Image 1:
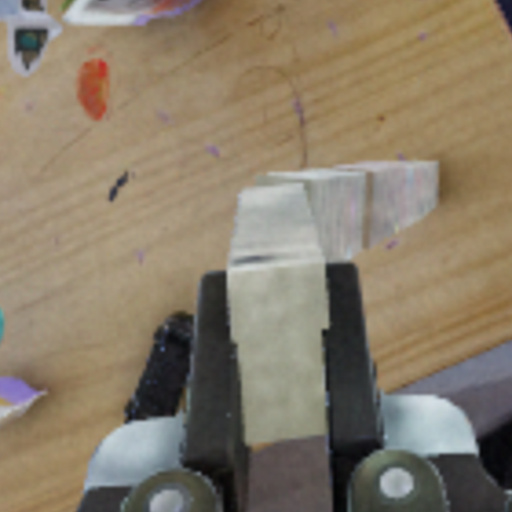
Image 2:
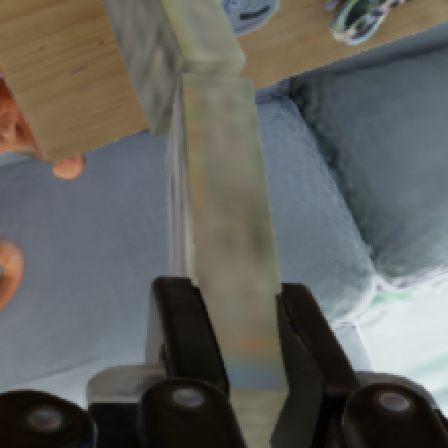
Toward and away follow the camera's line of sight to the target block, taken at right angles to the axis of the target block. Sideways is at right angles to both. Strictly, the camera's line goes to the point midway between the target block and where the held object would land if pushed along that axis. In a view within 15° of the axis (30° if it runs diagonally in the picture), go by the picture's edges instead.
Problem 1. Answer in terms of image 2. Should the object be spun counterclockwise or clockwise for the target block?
Clockwise

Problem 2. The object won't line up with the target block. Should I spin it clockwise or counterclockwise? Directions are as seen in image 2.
Spin it 8° clockwise.

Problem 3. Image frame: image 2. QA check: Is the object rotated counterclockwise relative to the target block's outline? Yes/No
Yes

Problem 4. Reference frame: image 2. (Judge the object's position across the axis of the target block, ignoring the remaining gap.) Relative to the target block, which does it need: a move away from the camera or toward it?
away

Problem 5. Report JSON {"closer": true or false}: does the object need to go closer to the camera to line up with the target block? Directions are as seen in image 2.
{"closer": false}

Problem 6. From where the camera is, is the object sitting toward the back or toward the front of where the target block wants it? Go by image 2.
front

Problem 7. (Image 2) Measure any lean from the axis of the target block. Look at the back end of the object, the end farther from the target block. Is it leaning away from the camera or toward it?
Toward it

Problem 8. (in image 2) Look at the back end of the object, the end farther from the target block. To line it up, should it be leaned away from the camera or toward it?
Away

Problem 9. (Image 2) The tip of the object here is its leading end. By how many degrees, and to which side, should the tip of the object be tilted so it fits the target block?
11° to the left

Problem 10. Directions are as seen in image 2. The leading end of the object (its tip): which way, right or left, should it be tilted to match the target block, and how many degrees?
Left, 11°

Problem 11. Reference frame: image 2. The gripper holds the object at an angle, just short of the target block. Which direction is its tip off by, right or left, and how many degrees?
Right, 11 degrees
